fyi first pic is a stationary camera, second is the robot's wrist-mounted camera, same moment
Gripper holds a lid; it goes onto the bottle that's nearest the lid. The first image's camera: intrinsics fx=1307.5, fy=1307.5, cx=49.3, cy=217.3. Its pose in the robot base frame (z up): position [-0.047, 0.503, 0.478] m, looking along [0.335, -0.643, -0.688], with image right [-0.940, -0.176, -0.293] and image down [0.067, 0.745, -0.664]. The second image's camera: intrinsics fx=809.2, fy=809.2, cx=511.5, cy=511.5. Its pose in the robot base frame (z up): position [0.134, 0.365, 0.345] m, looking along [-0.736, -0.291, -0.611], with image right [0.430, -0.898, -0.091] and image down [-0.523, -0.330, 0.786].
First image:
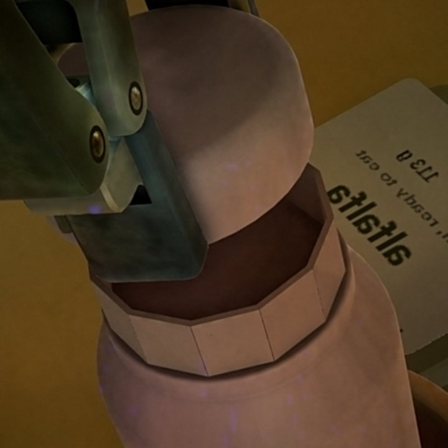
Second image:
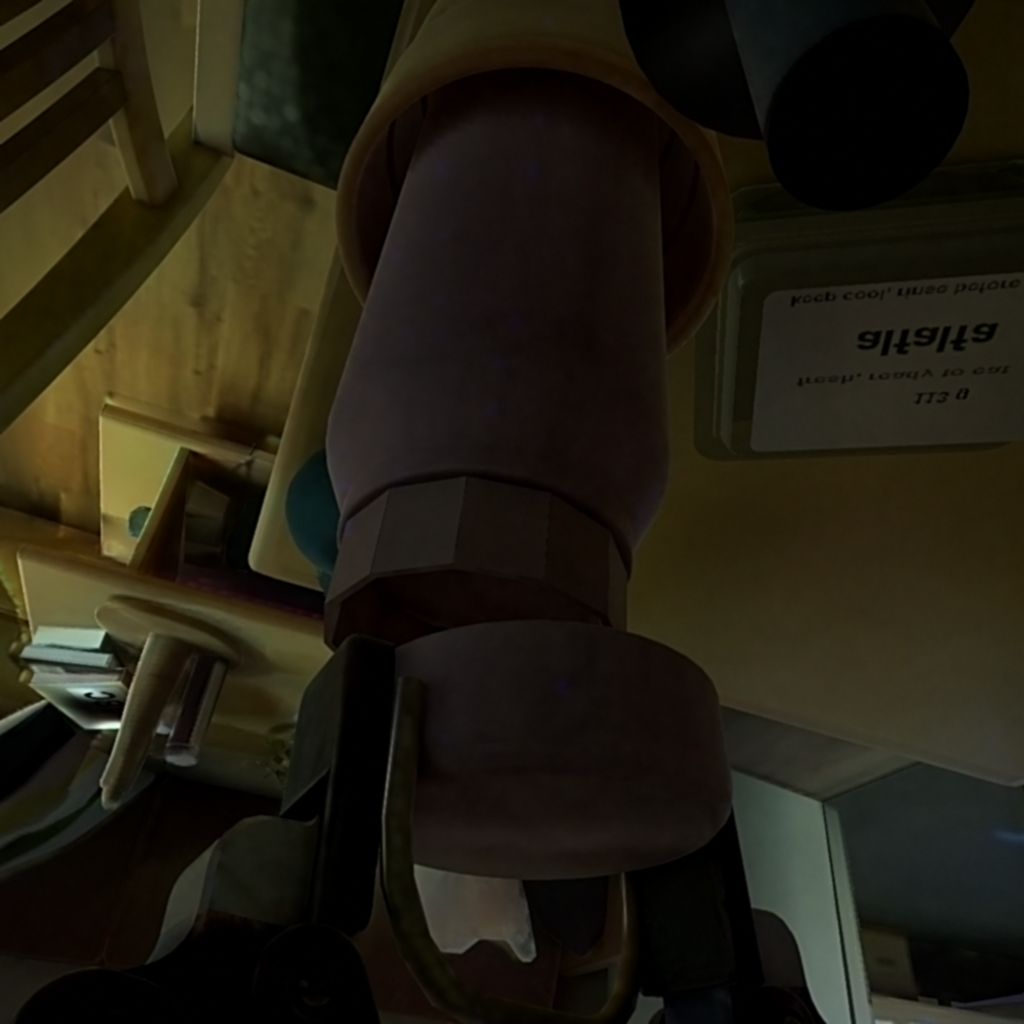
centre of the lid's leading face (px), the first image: (173, 157)
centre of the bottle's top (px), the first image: (205, 224)
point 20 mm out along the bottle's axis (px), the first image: (183, 158)
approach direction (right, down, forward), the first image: [0.29, 0.66, 0.69]
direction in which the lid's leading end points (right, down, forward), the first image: [0.32, 0.71, 0.63]
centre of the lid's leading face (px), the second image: (533, 710)
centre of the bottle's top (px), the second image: (471, 650)
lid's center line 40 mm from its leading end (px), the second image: (535, 989)
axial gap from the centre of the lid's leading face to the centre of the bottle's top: 10.6 mm
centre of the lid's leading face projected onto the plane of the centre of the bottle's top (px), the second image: (538, 653)
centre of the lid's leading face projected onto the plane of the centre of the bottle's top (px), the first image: (184, 191)

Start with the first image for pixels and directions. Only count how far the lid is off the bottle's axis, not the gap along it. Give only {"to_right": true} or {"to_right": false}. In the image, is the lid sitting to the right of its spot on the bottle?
{"to_right": false}

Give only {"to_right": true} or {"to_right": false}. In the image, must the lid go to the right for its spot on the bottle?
{"to_right": true}

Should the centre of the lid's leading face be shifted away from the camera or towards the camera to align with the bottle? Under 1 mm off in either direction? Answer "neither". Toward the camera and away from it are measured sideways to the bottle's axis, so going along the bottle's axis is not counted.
towards

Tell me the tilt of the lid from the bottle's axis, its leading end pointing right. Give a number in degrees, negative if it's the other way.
1.0

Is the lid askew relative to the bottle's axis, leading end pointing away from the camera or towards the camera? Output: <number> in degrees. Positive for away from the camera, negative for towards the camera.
-4.5
